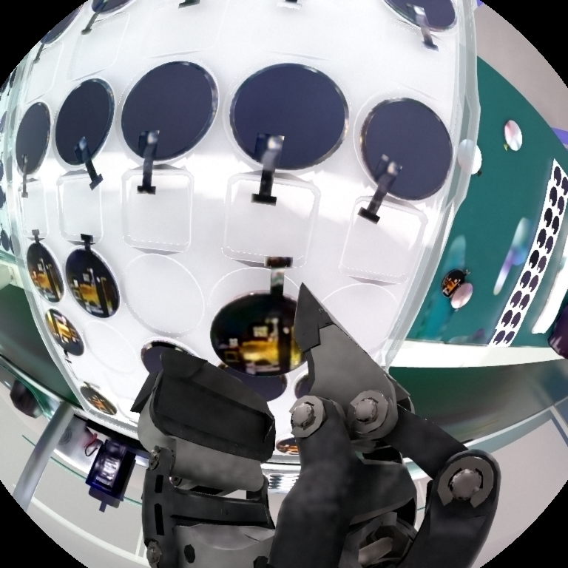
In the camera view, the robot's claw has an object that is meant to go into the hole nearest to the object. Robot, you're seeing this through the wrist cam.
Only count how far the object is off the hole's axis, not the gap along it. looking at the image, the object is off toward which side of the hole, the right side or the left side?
the right side

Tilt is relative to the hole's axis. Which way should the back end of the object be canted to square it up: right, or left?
It should be canted left.

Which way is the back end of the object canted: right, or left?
It's canted right.

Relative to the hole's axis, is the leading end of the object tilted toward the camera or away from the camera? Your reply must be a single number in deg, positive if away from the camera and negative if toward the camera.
2
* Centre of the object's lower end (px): (264, 336)
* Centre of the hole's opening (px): (256, 315)
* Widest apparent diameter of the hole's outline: 100 px
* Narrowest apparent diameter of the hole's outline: 83 px
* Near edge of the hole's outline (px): (262, 268)
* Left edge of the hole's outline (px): (207, 307)
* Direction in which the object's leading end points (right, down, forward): [-0.07, -0.44, 0.89]
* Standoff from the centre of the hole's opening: 16 mm
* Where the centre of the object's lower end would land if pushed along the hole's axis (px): (266, 315)
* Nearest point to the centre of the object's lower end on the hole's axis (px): (253, 336)
